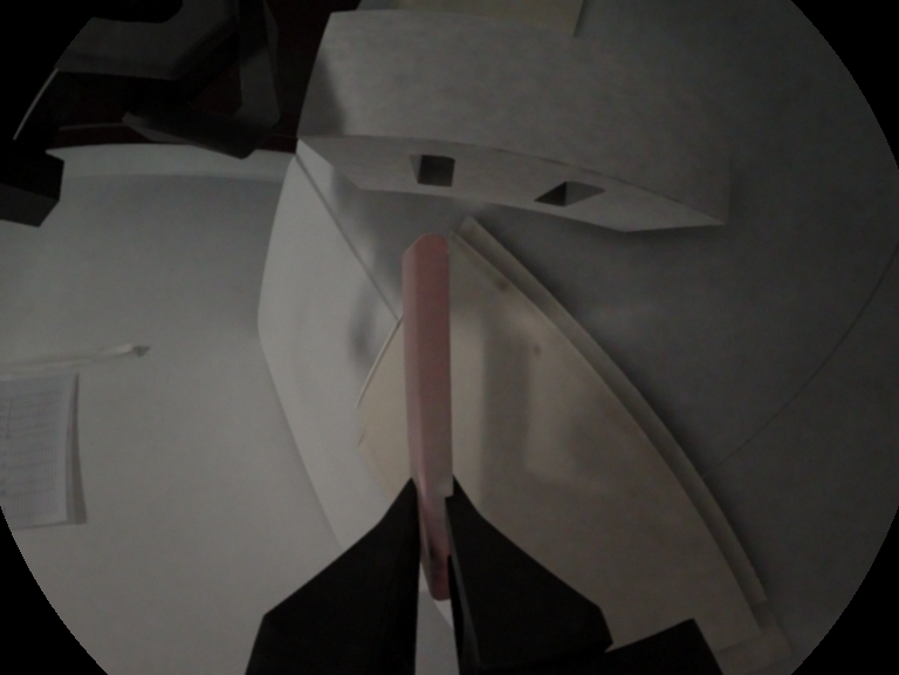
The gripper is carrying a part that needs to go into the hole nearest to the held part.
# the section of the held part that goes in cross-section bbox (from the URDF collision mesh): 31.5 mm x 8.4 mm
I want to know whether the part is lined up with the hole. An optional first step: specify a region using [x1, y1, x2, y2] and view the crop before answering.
[110, 50, 630, 570]
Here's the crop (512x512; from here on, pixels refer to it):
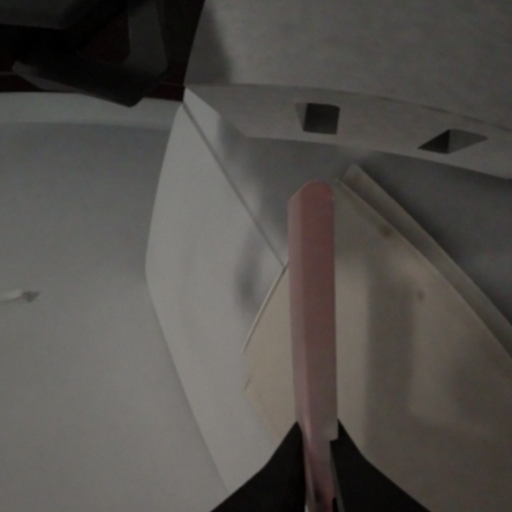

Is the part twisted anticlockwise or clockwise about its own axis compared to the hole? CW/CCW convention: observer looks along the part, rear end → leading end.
clockwise

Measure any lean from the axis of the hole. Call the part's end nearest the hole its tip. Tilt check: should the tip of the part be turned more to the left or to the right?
right

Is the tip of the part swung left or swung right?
It's swung left.

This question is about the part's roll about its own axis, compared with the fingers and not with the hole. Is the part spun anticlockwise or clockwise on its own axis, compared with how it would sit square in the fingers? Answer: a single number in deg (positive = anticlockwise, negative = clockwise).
-12

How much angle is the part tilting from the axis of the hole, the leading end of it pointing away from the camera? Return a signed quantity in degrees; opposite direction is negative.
8

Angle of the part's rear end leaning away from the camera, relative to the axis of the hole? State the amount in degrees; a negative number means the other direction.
-8

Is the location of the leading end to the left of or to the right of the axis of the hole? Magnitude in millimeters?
left, 0.8 mm

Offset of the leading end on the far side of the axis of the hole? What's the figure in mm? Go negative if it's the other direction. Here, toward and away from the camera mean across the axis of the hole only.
-0.5
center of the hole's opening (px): x=318, y=120
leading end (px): x=306, y=187
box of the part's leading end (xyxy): [290, 176, 327, 195]
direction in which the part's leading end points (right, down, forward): [-0.01, -0.99, -0.11]
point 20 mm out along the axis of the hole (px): x=309, y=187
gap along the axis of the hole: 20.0 mm
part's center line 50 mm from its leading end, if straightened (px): x=289, y=349
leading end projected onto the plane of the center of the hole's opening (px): x=315, y=120
